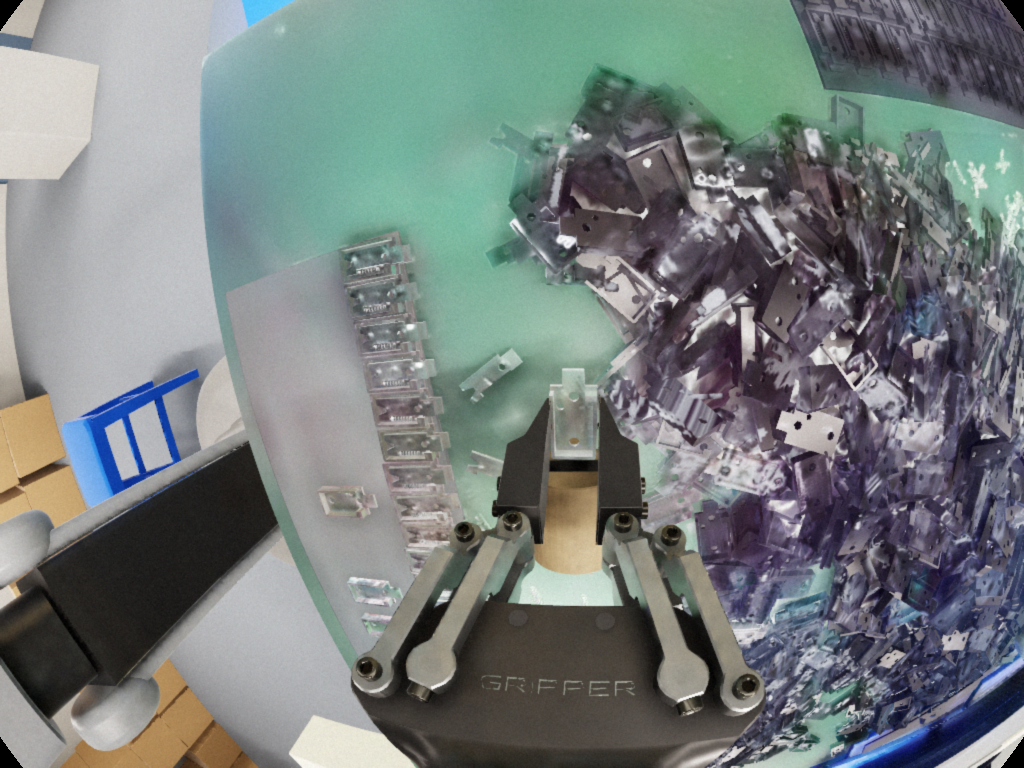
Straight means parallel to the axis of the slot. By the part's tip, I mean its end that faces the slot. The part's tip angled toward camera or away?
away
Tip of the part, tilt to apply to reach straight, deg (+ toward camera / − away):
10°
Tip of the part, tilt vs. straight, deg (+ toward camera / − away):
-10°
